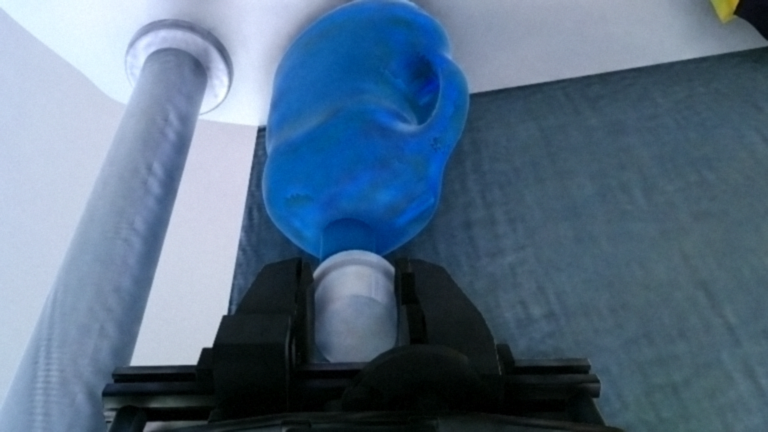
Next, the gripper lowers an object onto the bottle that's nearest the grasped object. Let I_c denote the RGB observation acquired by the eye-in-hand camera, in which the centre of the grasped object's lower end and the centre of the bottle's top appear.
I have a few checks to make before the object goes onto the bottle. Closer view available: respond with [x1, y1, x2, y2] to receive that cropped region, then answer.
[250, 200, 450, 400]
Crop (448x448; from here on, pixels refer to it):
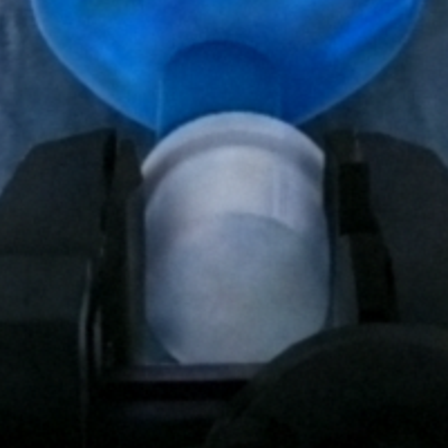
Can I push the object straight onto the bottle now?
No. Swing the object's rear end 25 degrees away from the viewer, pivoting on its leading end. Move the object 2 mm to the left and 2 mm toward the viewer. Then push it straight on.
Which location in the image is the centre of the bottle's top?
(218, 153)
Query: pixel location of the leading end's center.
(236, 209)
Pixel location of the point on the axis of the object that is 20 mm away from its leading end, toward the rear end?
(236, 284)
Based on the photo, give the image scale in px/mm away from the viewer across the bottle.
5.5
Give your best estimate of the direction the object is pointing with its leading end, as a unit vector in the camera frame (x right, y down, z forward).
[-0.03, -0.30, 0.95]
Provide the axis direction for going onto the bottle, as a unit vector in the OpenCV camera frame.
[-0.02, -0.68, 0.73]
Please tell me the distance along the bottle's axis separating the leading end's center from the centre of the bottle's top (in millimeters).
8 mm
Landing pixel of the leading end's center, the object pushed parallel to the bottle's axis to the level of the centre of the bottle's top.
(237, 162)
